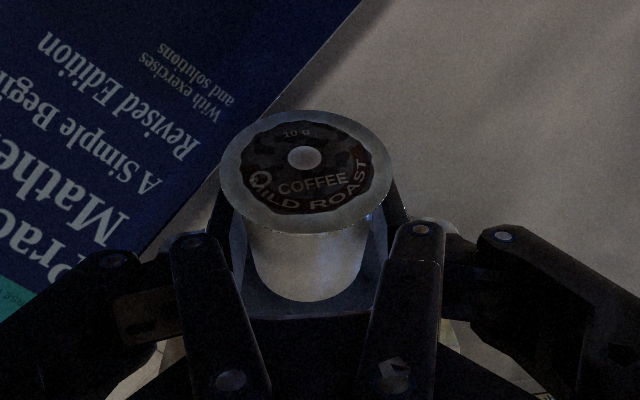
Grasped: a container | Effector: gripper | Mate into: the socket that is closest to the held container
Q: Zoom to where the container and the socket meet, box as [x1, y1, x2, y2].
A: [180, 100, 460, 380]
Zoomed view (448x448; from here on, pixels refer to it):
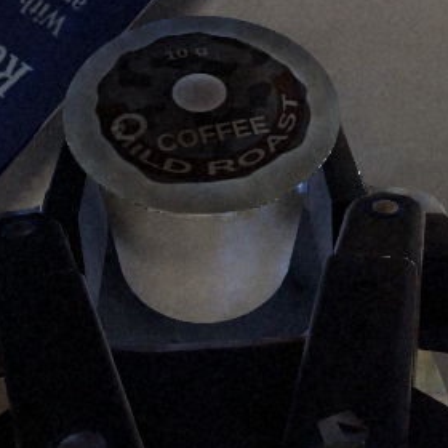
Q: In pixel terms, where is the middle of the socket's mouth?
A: (230, 259)
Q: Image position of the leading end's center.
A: (205, 251)
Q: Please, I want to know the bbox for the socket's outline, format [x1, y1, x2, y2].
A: [125, 177, 334, 354]
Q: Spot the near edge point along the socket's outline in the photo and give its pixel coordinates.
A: (221, 354)
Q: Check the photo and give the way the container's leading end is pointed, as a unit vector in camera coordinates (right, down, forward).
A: [0.00, 0.66, 0.75]
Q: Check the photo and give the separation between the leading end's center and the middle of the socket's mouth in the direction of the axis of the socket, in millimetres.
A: 4 mm
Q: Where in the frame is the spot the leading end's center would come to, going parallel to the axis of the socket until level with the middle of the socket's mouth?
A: (204, 261)
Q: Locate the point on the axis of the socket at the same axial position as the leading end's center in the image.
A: (232, 250)
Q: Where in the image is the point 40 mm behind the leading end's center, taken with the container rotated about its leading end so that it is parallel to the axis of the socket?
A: (215, 131)
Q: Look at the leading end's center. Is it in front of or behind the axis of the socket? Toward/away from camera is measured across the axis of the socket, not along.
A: in front
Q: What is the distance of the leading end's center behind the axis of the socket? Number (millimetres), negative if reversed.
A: -1
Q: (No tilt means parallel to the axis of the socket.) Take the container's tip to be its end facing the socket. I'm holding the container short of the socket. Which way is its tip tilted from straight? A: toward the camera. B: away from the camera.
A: A
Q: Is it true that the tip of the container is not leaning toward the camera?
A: No
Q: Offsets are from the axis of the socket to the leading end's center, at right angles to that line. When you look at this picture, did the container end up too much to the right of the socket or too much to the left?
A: left
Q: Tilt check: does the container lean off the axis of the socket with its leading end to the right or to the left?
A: right
